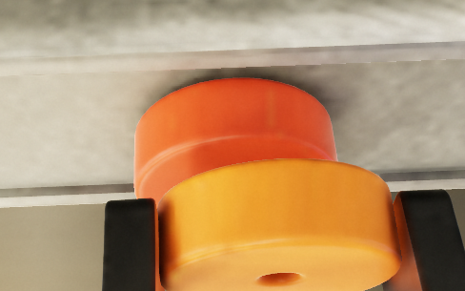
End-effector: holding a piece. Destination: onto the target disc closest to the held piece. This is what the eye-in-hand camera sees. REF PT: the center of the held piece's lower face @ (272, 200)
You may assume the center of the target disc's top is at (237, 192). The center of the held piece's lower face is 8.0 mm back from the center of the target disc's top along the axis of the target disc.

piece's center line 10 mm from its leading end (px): (278, 268)
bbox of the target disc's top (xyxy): [134, 138, 340, 237]
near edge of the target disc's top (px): (231, 138)
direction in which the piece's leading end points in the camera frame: [-0.05, -0.86, 0.50]
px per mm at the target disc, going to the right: 6.1
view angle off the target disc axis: 62°
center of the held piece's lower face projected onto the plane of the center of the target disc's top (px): (268, 153)

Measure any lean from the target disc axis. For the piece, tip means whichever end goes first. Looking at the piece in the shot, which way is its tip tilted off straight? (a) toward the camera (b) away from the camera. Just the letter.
a

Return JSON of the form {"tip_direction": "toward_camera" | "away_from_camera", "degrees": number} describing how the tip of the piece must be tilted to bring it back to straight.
{"tip_direction": "away_from_camera", "degrees": 8}

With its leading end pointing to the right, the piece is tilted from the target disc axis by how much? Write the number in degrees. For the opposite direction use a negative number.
0

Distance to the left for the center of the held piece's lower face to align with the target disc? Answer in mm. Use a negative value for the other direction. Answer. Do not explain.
5

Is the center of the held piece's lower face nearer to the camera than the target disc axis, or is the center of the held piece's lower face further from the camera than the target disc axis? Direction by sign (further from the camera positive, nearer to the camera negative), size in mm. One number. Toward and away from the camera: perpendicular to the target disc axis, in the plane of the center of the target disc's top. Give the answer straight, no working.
-12

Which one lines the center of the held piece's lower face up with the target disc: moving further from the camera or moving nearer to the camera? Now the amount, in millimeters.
further, 12 mm
